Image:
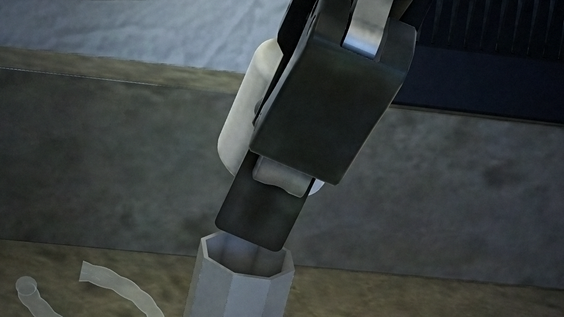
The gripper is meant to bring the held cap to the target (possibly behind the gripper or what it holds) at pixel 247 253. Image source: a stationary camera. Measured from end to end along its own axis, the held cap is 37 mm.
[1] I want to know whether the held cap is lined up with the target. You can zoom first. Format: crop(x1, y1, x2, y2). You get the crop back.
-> crop(160, 67, 410, 317)
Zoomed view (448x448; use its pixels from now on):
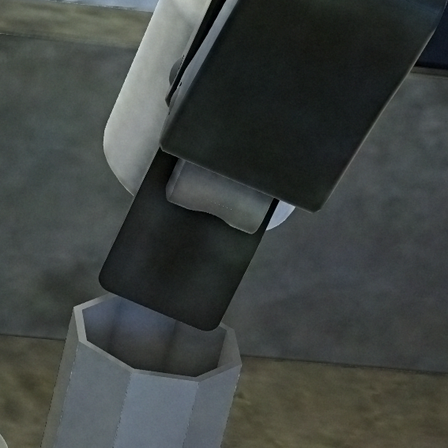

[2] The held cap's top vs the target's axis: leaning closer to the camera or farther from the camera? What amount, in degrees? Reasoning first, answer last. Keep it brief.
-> If it were straight, the held cap would be seen about 65° from end-on
It's seen about 58° from end-on
Its top leans 65 - 58 = 7° closer to the camera, so its lower end points farther from the camera
=> Closer, 7°

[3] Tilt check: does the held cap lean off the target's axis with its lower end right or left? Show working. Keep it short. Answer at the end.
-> Lower end at (197, 175)
10 mm back along its center line: (217, 127)
If it were straight, that would be at (210, 122)
The difference has a component of 8.2 px right
At about 6.04 px/mm, that's 8.2 / 6.04 = 1.4 mm
Its top leans asin(1.4 / 10) = 8° that way, so its lower end points left
=> Left

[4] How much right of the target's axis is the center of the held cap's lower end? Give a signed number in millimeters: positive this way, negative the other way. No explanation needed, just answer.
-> 0.0

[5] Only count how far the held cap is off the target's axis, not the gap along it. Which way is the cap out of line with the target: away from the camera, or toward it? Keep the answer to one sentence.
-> It is out of line away from the camera.

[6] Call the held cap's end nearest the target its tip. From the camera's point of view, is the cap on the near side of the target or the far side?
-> The far side.
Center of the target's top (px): (157, 335)
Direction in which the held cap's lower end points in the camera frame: [-0.33, 0.78, 0.53]
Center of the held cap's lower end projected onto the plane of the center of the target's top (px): (163, 313)
